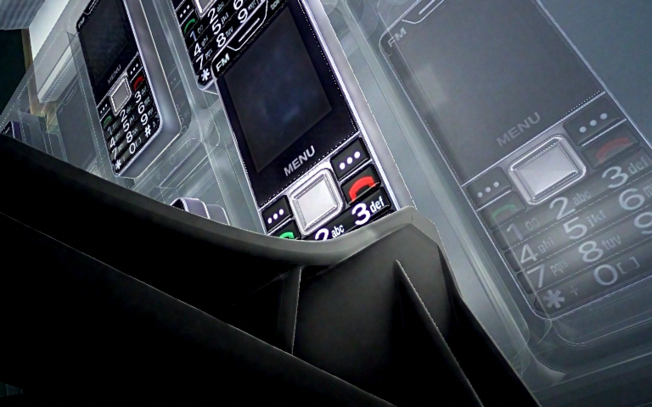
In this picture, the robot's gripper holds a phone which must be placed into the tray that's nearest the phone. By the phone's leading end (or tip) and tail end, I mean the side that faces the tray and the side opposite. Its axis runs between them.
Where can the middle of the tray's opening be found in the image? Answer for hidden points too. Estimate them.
(324, 220)

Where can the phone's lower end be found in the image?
(324, 156)

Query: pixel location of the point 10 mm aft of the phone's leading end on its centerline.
(304, 152)

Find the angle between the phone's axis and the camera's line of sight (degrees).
41

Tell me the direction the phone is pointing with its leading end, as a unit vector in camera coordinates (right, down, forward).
[0.65, 0.05, 0.76]

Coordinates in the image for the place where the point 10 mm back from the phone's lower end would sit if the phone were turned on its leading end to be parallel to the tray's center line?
(305, 152)

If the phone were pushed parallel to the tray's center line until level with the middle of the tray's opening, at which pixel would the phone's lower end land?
(327, 157)

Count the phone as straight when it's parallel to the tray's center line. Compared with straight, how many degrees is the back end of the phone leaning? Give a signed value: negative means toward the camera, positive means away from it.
+2°

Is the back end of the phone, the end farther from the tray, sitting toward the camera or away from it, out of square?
Away from it

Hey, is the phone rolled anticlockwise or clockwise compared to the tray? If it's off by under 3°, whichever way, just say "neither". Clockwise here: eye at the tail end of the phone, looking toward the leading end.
neither
